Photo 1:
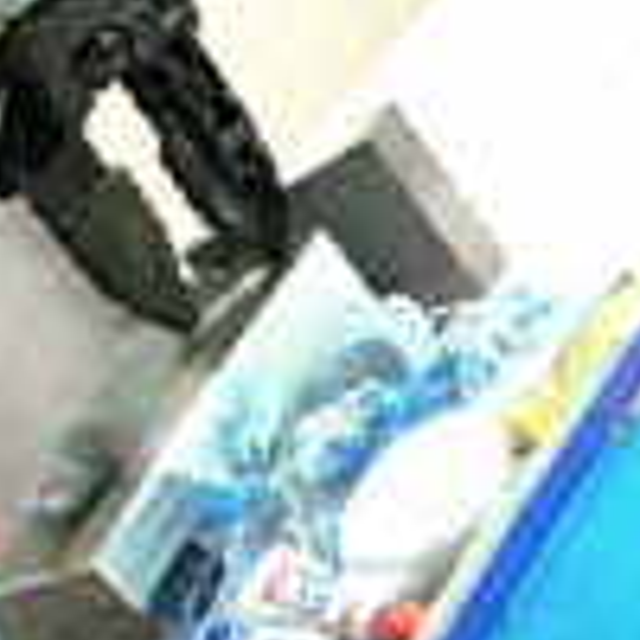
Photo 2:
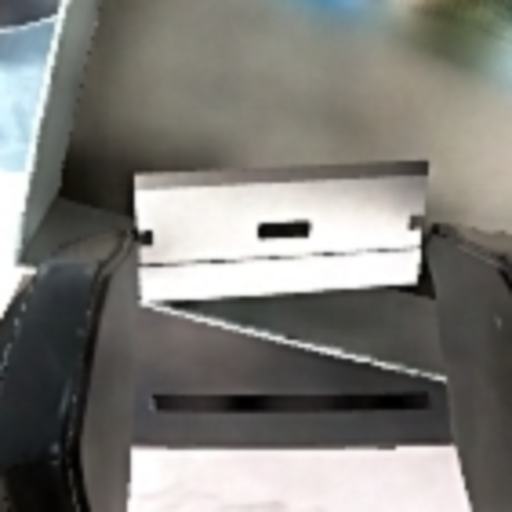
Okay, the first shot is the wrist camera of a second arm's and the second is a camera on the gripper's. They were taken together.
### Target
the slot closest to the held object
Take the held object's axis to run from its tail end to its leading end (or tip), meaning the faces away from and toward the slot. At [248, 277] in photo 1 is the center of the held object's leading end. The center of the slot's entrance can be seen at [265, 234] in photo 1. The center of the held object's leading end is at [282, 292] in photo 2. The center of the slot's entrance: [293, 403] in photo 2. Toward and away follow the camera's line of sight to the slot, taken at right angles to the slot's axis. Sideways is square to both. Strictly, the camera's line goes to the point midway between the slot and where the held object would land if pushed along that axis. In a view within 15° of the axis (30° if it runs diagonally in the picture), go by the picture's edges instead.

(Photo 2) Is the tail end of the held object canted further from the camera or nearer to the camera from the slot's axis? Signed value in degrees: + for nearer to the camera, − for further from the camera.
5
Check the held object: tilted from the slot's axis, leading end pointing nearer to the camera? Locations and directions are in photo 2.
no
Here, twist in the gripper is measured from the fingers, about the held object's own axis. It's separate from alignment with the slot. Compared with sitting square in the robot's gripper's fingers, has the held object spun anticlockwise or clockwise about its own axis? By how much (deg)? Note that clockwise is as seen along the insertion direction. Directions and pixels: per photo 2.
anticlockwise, 6 degrees
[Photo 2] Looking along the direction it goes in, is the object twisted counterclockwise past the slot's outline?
Yes.
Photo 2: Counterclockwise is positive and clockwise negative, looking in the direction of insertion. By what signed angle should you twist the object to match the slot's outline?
-7°
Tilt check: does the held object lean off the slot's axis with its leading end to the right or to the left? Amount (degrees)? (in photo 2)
0 degrees
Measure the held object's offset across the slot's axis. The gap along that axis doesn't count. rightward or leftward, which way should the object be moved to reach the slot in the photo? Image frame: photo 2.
rightward
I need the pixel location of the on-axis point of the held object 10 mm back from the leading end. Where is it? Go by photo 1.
[232, 299]
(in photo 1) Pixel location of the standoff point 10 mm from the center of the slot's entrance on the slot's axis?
[251, 257]
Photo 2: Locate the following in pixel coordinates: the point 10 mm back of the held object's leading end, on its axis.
[284, 230]
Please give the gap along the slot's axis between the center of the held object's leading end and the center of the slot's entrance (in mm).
17.8 mm
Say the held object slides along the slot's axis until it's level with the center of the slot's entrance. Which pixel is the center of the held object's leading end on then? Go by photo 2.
[278, 395]
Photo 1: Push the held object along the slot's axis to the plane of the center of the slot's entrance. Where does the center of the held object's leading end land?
[274, 236]
